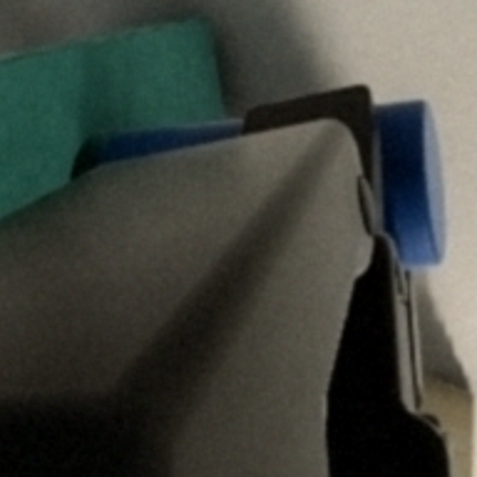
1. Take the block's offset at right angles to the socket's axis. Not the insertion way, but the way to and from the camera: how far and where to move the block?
2.2 mm closer to the camera
